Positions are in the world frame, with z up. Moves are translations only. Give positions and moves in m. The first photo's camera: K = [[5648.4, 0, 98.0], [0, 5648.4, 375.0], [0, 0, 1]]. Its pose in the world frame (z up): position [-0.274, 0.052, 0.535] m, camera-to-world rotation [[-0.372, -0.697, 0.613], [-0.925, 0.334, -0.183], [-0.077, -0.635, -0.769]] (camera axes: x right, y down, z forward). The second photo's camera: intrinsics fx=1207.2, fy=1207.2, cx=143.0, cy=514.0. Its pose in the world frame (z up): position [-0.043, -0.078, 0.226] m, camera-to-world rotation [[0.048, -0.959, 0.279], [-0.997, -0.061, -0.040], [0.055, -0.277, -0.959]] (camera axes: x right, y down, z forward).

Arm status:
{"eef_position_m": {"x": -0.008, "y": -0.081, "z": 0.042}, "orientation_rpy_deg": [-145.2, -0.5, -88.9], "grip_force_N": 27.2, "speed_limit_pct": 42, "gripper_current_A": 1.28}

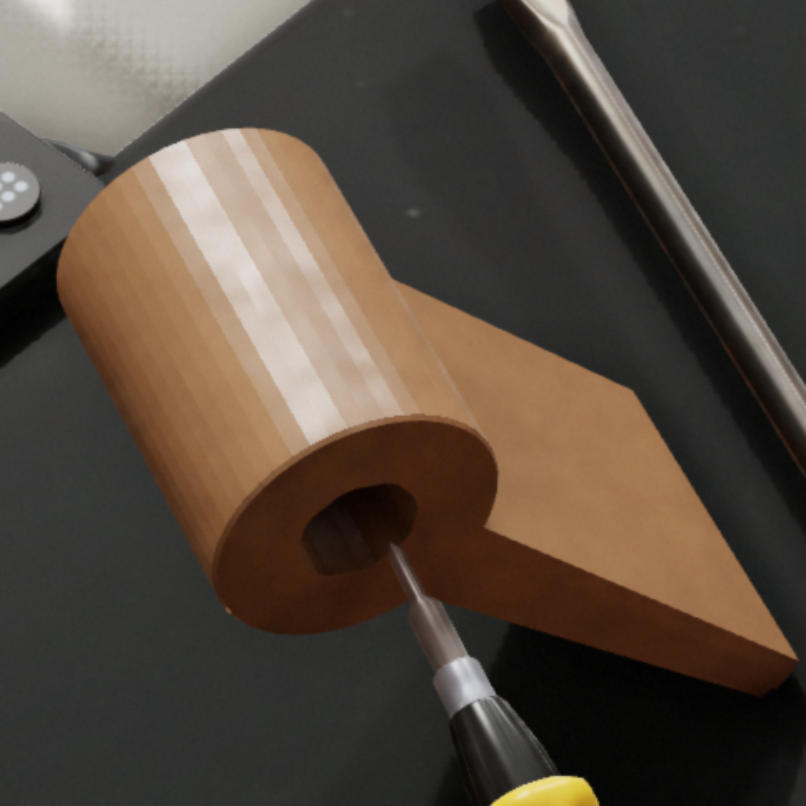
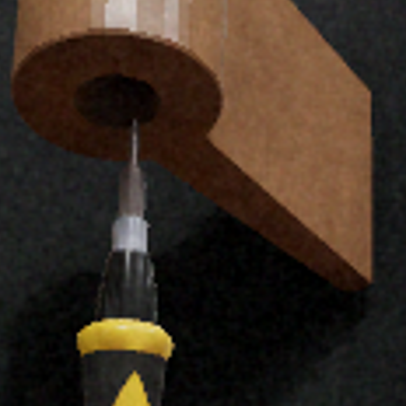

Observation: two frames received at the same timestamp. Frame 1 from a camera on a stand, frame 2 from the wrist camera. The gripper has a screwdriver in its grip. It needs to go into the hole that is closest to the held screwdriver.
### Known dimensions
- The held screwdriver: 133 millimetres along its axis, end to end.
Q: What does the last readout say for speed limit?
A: 42%
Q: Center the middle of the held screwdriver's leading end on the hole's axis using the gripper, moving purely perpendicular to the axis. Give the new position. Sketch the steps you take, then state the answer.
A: Now at {"x": -0.008, "y": -0.081, "z": 0.042}
Move by {"x": 0.000, "y": 0.003, "z": 0.002}
x: -0.008 + 0.000 = -0.008
y: -0.081 + 0.003 = -0.078
z: 0.042 + 0.002 = 0.044
=> {"x": -0.008, "y": -0.078, "z": 0.044}
